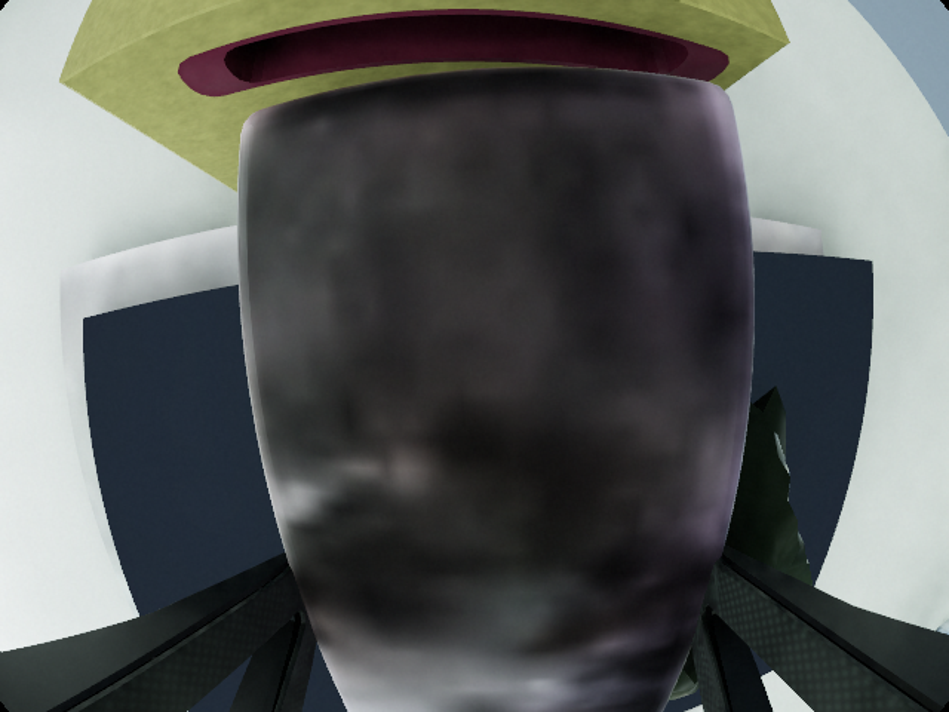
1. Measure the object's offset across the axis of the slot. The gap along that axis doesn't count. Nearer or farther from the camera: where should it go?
farther
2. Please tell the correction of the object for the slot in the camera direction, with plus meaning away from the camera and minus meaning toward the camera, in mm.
+1.8 mm
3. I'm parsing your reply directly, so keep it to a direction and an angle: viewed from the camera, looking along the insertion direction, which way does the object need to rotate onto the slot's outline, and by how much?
clockwise 9.1°
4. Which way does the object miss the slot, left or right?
right
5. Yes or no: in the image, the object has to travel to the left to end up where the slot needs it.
Yes
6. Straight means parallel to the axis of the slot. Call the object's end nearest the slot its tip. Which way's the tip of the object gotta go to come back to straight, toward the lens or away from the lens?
Away
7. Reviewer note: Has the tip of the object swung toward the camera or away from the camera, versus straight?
The tip has swung 3.6° toward the camera.
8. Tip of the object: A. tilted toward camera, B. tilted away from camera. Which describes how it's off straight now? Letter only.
A
